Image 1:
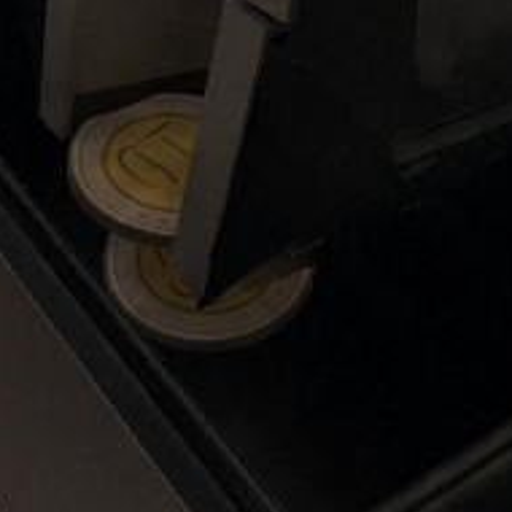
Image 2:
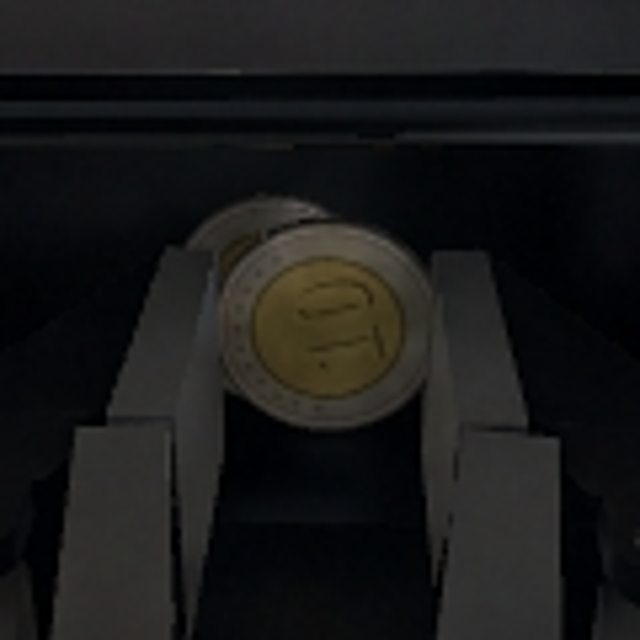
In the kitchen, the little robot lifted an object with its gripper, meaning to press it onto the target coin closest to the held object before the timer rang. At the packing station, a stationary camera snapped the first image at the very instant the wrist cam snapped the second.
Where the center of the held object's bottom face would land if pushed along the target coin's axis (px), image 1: (177, 218)
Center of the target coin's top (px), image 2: (273, 302)
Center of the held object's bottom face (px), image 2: (327, 323)
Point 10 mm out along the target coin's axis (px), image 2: (267, 320)
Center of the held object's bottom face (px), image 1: (173, 171)
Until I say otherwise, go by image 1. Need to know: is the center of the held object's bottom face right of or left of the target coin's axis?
Left
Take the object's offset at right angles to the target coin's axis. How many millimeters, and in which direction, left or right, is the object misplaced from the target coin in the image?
3.3 mm, left
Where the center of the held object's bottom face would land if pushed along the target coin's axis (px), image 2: (329, 306)
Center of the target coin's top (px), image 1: (206, 253)
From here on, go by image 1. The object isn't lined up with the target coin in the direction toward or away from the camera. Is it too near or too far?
Too far
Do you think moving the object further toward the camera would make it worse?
No
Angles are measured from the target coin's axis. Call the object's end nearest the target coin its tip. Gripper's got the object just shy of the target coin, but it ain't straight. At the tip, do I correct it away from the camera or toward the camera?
Away
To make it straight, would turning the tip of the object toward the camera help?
No
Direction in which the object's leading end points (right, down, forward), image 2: [0.06, -0.42, 0.91]
